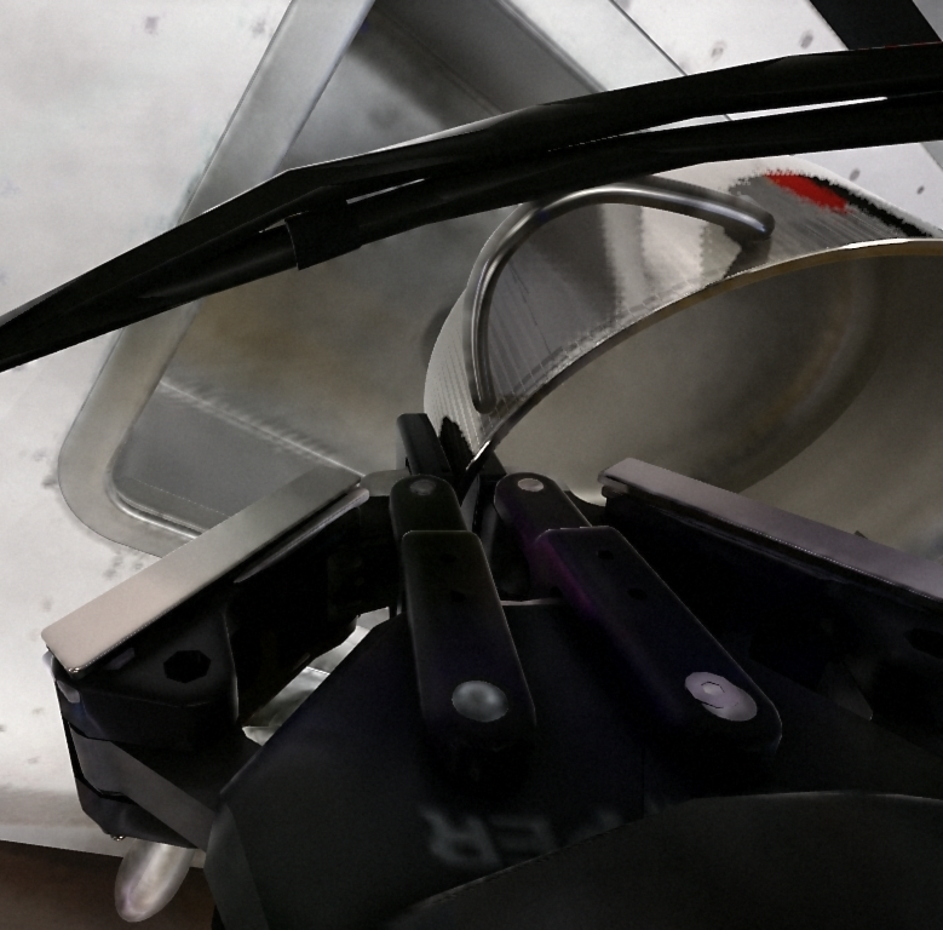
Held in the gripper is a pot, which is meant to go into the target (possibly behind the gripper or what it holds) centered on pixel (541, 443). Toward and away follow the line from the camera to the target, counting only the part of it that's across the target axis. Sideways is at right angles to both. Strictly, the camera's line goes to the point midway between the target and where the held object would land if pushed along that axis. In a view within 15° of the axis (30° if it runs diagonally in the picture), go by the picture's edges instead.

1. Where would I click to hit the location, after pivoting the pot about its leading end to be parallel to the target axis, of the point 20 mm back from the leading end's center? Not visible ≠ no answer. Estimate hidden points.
x=671, y=389
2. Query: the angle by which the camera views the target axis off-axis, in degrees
42
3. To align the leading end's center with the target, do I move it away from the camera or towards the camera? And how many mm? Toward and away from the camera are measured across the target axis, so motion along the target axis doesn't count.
12.1 mm away
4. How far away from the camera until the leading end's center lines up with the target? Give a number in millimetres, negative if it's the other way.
12.1
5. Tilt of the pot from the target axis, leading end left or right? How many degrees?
11° right
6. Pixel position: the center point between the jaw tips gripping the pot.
x=432, y=446
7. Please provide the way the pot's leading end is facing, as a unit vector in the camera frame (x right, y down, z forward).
[-0.06, -0.70, 0.72]
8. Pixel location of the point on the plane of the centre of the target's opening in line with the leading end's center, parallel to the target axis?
x=612, y=341
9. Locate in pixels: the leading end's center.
x=630, y=355
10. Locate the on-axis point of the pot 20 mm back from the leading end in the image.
x=659, y=401
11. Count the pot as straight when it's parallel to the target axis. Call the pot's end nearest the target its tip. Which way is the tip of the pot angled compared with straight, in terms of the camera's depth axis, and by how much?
Toward the camera, 2°
